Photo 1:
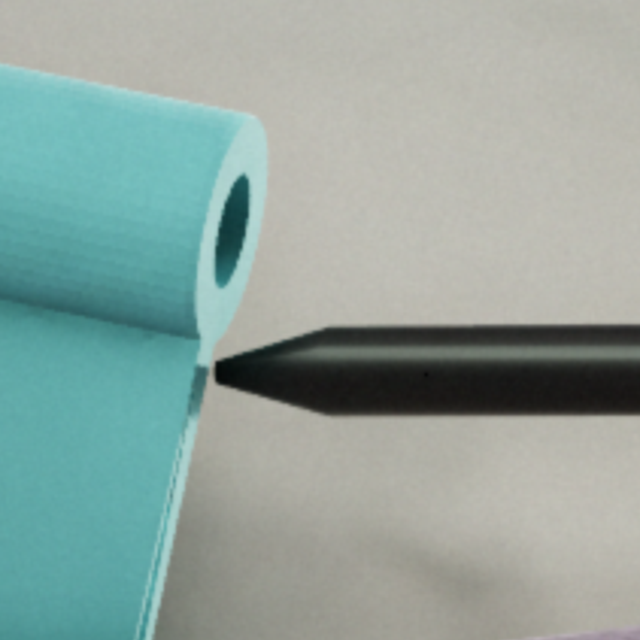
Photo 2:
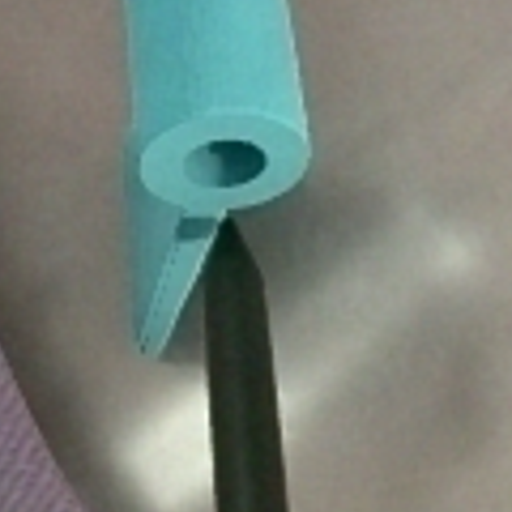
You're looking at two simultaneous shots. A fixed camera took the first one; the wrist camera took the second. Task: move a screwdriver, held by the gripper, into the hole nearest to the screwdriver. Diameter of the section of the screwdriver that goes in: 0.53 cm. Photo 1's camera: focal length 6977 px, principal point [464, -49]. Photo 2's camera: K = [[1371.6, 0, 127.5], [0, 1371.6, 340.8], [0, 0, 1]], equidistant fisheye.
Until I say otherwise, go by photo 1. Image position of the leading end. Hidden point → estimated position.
[217, 372]

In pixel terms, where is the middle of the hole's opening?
[232, 231]

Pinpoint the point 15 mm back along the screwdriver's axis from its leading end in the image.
[463, 371]

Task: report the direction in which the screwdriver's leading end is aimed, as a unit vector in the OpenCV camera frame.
[-0.96, 0.02, 0.27]

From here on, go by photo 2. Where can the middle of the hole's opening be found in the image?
[224, 164]

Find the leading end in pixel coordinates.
[227, 223]

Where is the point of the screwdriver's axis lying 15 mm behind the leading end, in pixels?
[239, 363]

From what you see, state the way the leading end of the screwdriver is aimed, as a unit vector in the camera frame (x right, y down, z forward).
[-0.02, -0.78, 0.63]

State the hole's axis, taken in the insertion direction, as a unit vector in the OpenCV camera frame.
[-0.05, -0.89, 0.45]

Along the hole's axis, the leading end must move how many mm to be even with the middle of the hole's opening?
0.3 mm

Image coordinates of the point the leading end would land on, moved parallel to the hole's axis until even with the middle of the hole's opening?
[227, 220]

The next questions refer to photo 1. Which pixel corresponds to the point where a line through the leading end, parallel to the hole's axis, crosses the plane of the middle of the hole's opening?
[212, 371]

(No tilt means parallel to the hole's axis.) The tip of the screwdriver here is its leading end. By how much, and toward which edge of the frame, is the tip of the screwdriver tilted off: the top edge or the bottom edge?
11.7° toward the bottom edge

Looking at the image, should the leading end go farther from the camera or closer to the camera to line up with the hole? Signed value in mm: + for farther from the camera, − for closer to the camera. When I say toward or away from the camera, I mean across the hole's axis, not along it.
-2.3

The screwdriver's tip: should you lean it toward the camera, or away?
toward
